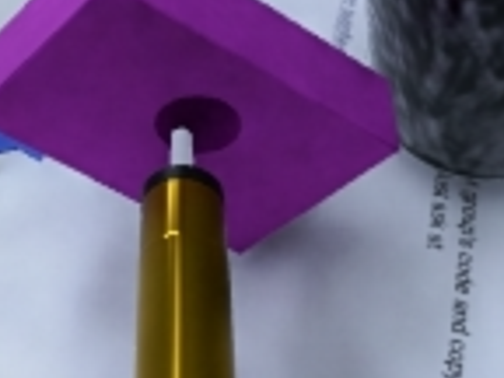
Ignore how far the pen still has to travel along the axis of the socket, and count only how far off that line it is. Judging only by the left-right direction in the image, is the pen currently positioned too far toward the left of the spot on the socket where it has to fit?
Yes
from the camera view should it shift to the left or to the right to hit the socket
to the right
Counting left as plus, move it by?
-4.0 mm
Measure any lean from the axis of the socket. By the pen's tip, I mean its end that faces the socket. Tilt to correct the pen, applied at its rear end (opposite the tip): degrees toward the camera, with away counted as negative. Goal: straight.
-9°
